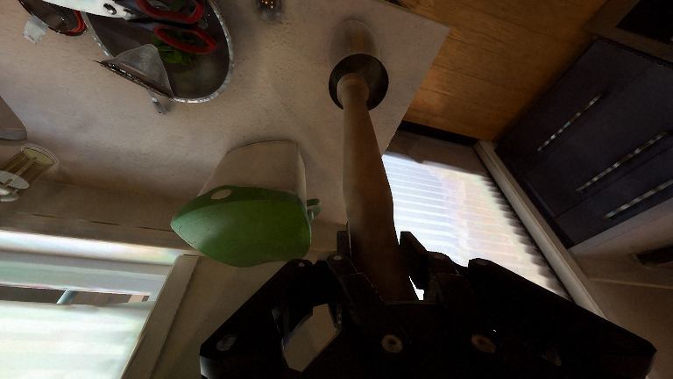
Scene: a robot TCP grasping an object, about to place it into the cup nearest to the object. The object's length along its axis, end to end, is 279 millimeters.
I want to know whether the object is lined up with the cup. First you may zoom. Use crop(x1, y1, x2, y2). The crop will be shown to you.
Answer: crop(270, 10, 410, 150)
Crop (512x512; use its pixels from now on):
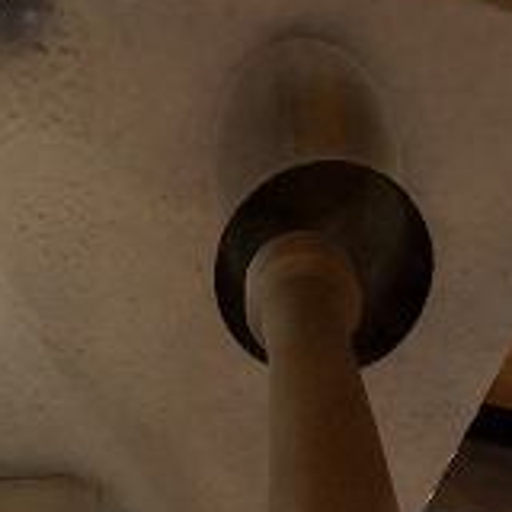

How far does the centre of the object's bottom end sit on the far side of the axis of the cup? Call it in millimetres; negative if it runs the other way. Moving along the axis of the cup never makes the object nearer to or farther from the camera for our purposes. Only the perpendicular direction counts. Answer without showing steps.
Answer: -2.9

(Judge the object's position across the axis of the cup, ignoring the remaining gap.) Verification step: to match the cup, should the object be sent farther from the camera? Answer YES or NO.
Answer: YES
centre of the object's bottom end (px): x=299, y=284
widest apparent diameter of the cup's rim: 218 px
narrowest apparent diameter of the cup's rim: 205 px
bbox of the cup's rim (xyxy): [217, 162, 430, 373]
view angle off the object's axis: 26°
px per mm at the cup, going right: 2.8

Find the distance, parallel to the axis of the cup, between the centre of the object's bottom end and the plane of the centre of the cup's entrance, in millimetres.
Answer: Unclear from this far: about 0 to 29 mm. A closer look would help.
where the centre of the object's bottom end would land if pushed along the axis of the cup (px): x=298, y=275
